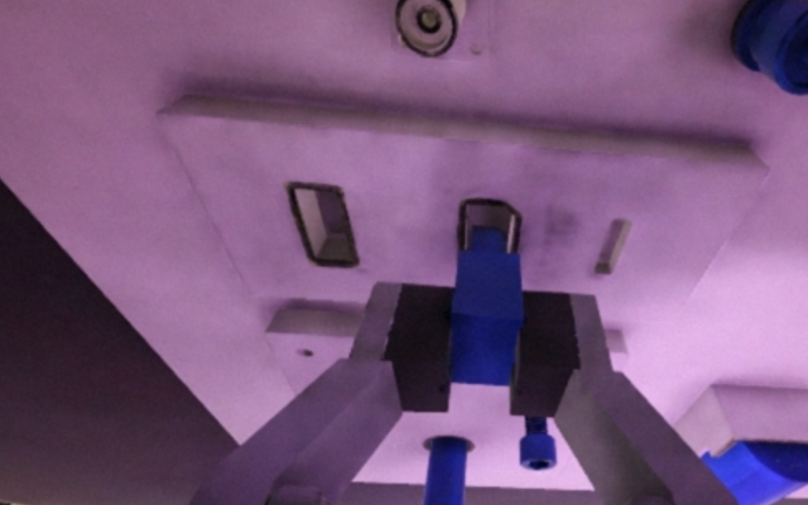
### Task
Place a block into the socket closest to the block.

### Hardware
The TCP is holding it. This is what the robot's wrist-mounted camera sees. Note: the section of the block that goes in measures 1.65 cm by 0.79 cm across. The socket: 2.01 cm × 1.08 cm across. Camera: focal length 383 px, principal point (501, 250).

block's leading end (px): (487, 254)
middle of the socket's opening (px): (488, 241)
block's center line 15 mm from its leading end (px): (484, 305)
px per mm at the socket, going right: 4.4
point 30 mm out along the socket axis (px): (482, 355)
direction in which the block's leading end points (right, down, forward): [0.00, -0.67, 0.74]
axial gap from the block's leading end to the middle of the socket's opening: 2.4 mm
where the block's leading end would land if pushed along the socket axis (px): (487, 247)
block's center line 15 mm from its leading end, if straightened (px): (484, 305)

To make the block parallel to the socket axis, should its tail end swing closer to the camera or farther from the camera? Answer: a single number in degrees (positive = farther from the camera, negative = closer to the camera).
0

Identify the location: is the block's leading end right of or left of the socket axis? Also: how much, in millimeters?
0.1 mm left

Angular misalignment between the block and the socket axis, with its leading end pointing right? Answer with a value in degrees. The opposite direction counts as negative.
0

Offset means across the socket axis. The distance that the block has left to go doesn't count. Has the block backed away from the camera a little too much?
Yes

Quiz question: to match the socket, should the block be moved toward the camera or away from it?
Toward it
